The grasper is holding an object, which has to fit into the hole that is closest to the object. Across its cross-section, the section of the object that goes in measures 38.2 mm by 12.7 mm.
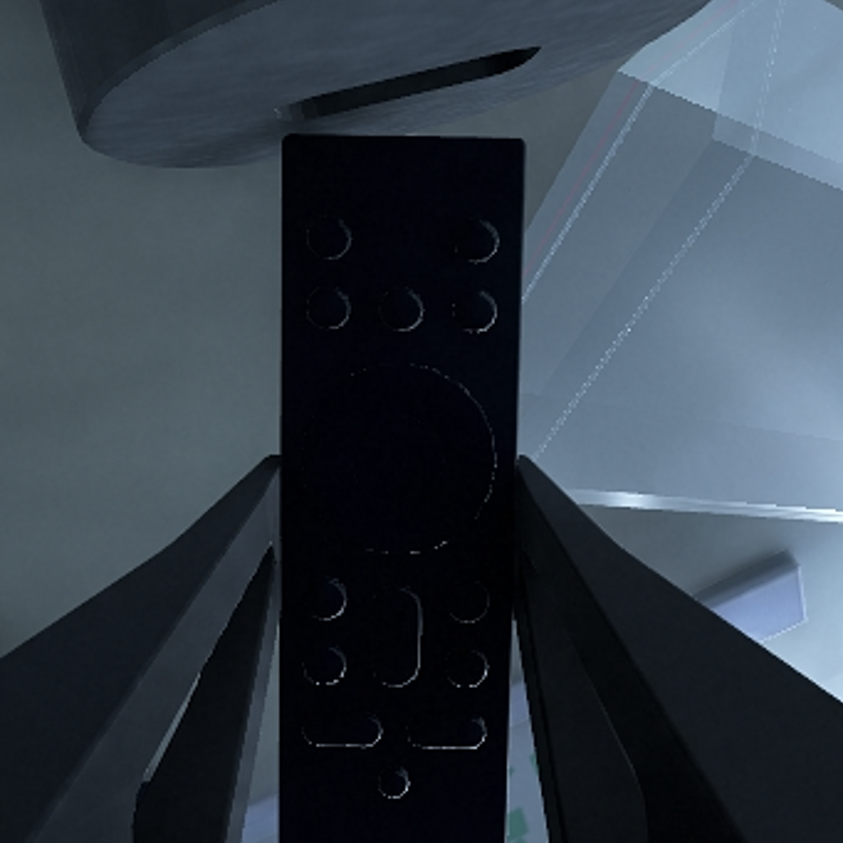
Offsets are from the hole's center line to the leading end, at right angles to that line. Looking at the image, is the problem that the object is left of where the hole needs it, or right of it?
It's left of it.

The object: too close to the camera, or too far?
Too far

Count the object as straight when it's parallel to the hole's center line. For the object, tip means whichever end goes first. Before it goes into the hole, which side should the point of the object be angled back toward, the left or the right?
It should be angled back toward the left.
